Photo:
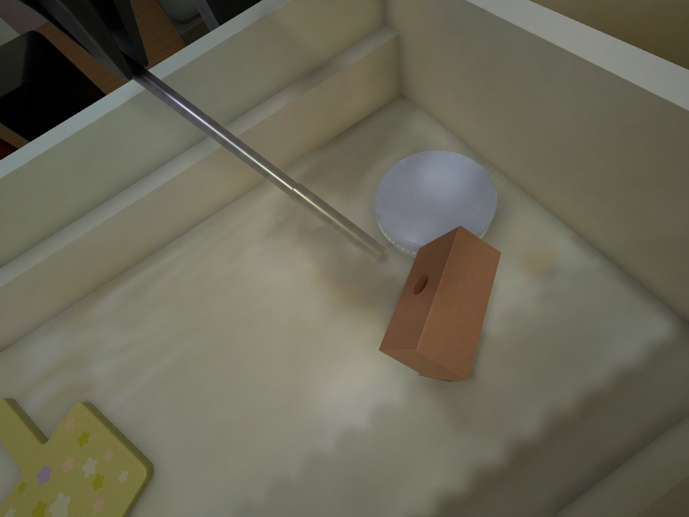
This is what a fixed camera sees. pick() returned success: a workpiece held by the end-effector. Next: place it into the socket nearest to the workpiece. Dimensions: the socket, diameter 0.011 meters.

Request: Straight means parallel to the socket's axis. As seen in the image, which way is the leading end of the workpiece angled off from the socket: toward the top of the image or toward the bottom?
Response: bottom
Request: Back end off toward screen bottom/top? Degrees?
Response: Toward screen top, 5.0°
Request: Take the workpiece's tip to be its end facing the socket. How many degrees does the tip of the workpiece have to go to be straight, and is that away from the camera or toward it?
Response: 2.8°, away from the camera
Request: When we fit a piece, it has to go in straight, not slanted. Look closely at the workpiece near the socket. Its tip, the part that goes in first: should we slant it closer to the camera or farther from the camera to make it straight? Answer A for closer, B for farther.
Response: B
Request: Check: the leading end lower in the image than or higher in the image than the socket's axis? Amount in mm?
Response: 2.3 mm higher
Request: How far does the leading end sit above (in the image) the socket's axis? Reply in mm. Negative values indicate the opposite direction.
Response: +2.3
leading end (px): [379, 254]
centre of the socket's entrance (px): [420, 284]
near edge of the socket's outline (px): [424, 287]
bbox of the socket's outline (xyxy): [413, 274, 428, 294]
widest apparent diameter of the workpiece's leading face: 17 px
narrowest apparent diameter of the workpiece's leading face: 3 px
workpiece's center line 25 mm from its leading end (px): [337, 222]
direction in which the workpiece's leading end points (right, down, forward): [0.80, 0.59, 0.10]
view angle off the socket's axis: 66.6°
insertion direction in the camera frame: [0.85, 0.51, 0.15]
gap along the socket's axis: 24.4 mm
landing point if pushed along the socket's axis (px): [421, 279]
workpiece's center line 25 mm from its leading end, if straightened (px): [335, 226]
